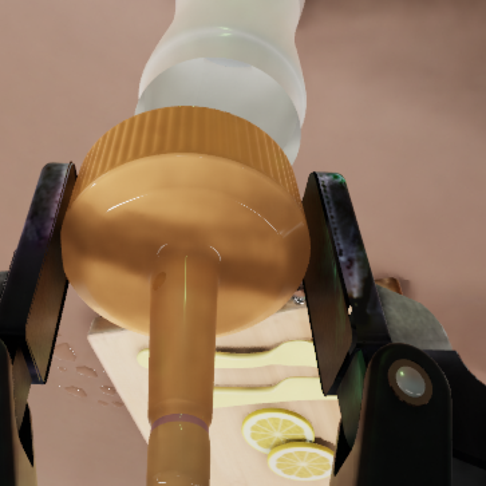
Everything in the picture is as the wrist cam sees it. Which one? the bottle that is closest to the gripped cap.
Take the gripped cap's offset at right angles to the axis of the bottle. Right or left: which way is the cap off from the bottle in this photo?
It's off to the left.
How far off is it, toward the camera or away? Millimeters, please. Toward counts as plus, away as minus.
-4.6 mm
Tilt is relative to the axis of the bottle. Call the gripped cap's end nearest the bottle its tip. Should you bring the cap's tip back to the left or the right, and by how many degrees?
The right, 7°
